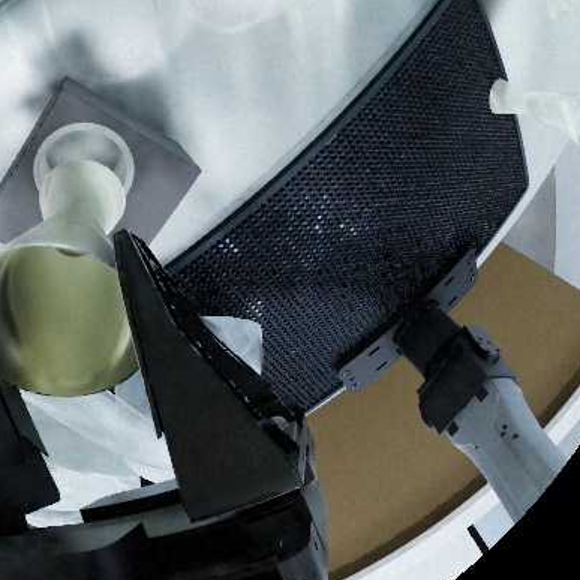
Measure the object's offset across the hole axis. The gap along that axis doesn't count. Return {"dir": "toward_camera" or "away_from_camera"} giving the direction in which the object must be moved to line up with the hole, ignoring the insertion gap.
{"dir": "toward_camera"}
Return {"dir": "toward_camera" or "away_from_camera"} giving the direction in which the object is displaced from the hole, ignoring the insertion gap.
{"dir": "away_from_camera"}
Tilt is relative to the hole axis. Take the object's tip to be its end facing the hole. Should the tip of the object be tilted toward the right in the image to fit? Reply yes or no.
no
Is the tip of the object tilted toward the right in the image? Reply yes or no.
yes
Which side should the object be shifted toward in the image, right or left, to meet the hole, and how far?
Right, 1.8 mm
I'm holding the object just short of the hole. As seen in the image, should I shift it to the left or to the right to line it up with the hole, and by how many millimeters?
To the right, 1.8 mm
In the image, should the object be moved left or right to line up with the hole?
Right
